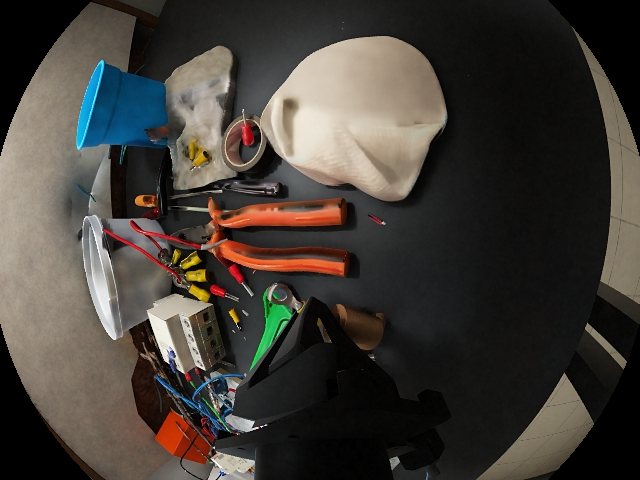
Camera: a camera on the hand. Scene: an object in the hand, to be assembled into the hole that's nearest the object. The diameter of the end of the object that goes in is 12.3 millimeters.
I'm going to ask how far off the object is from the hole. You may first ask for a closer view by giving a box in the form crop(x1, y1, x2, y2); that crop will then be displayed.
crop(250, 250, 360, 360)
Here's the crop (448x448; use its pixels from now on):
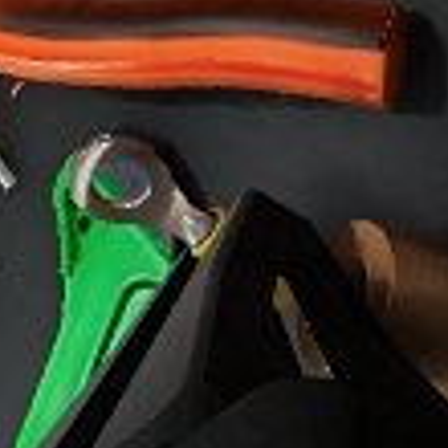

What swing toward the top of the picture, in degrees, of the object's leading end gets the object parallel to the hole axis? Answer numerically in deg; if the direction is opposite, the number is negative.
9

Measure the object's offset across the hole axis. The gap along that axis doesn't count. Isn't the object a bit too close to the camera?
No

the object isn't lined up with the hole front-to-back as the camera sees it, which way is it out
back, away from the camera
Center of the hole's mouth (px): (341, 295)
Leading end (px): (291, 277)
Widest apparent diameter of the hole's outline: 85 px
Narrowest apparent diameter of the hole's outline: 46 px
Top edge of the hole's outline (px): (354, 254)
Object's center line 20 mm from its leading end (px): (200, 227)
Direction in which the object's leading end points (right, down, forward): [0.76, 0.56, 0.32]
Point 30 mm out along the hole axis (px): (193, 248)
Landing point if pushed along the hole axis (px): (334, 290)
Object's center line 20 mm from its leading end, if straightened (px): (191, 244)
